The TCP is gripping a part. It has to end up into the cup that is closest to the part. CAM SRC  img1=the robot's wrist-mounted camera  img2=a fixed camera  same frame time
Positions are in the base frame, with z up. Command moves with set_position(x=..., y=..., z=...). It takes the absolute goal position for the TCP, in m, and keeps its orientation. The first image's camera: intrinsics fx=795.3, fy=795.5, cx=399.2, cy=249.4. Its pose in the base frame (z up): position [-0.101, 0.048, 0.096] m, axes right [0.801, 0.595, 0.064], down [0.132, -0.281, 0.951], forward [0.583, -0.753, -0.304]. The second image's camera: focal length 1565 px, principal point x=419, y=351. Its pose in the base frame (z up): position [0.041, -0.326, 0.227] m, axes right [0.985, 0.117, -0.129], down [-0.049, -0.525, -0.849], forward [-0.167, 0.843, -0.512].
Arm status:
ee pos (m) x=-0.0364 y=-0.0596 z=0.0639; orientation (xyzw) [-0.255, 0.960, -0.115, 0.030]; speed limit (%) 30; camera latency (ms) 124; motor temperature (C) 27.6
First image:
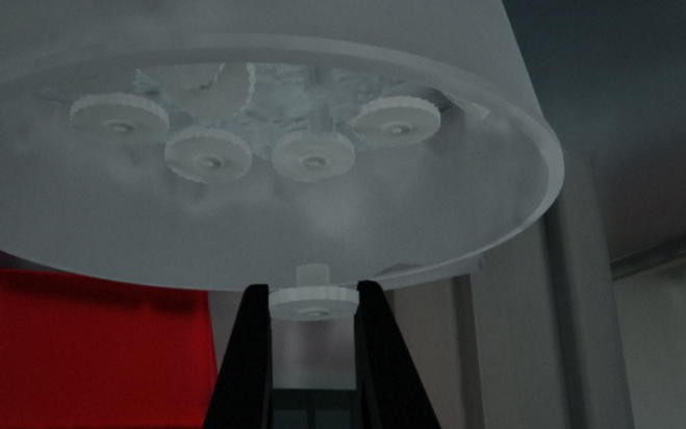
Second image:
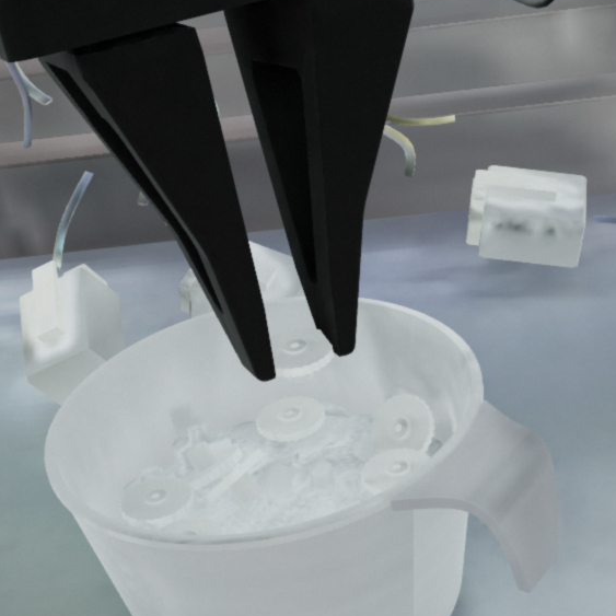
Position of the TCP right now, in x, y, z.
x=-0.0364 y=-0.0596 z=0.0639
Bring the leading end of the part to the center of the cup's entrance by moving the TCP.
set_position(x=-0.0460, y=-0.0584, z=0.0566)
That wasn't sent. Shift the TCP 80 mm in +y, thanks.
set_position(x=-0.0364, y=0.0204, z=0.0639)
